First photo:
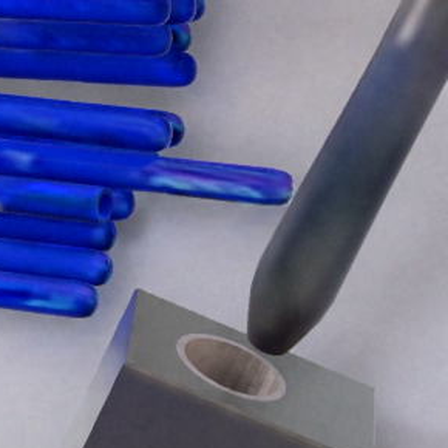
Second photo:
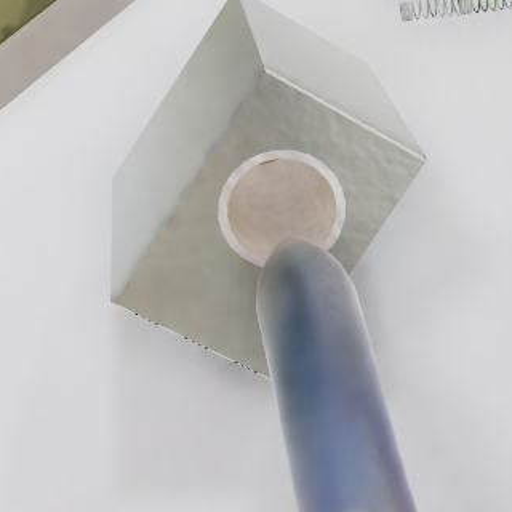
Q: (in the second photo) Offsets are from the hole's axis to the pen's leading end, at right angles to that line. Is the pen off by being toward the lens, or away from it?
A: Away from the lens, 5 mm.
